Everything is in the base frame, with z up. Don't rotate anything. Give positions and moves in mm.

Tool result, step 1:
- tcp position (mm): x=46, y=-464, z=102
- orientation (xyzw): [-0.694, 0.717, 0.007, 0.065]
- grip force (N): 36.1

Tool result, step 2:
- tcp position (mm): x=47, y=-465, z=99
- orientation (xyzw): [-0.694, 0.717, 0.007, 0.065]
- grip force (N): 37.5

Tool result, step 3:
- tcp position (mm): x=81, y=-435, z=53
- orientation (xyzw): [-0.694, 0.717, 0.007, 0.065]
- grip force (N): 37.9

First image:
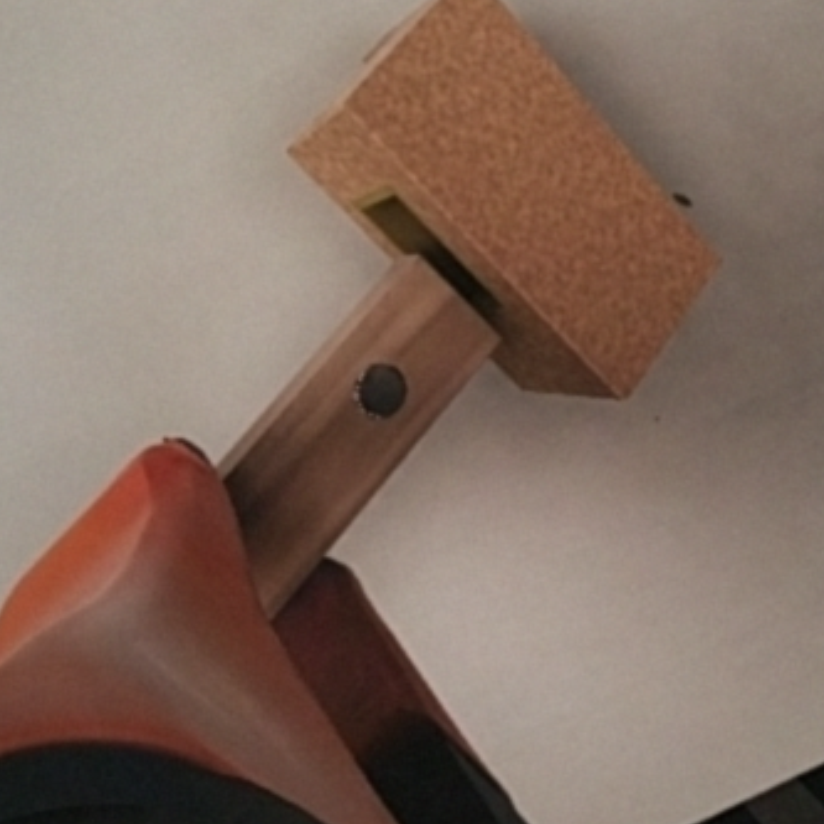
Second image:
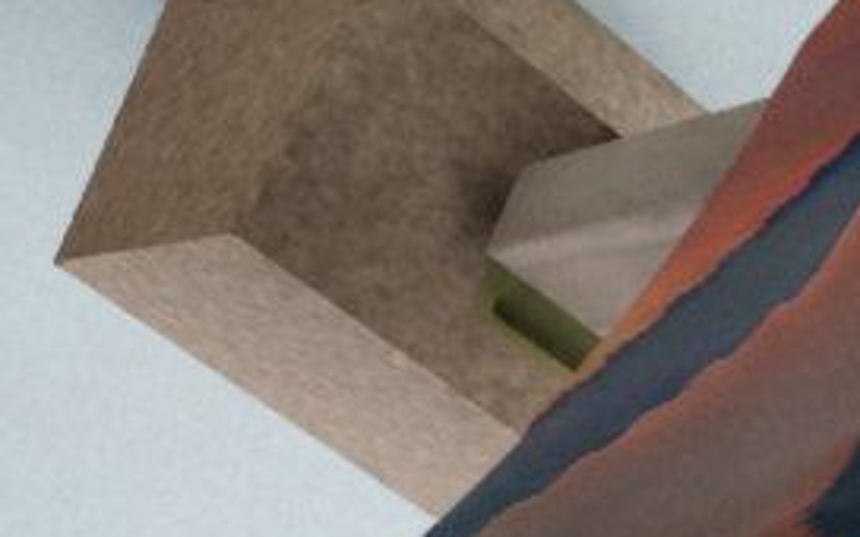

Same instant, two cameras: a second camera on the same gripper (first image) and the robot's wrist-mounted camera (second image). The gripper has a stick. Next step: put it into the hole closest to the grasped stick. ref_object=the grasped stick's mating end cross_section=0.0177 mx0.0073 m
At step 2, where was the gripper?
x=47, y=-465, z=99
